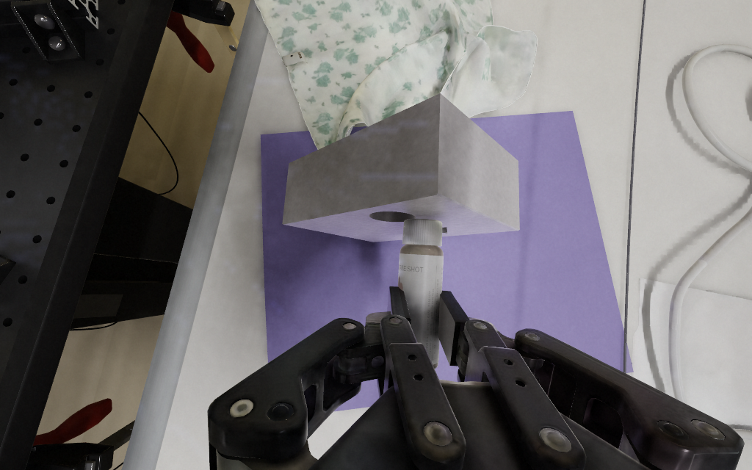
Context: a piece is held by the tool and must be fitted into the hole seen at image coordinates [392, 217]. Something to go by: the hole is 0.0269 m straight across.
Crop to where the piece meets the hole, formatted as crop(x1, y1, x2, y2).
crop(350, 170, 540, 360)
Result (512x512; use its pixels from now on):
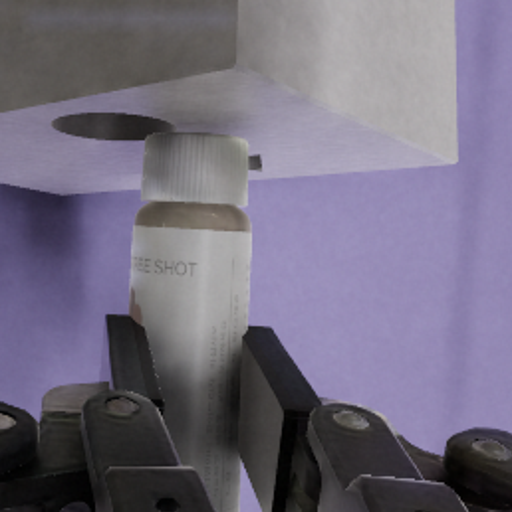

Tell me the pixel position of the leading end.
[196, 137]

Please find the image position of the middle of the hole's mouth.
[113, 127]

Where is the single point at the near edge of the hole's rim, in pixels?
[110, 112]

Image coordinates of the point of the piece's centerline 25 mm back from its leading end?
[190, 260]

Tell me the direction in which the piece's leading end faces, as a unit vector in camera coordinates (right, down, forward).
[0.06, -1.00, 0.05]

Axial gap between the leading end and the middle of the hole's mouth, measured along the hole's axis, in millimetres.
3 mm

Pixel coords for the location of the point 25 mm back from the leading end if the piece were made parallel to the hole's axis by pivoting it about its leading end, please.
[192, 259]

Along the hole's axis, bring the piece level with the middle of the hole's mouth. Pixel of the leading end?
[196, 124]

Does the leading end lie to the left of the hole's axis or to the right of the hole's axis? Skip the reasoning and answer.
right

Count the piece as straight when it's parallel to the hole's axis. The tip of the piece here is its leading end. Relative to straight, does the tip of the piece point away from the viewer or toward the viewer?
toward

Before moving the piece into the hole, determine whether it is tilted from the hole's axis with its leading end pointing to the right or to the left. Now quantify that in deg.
1 degree right
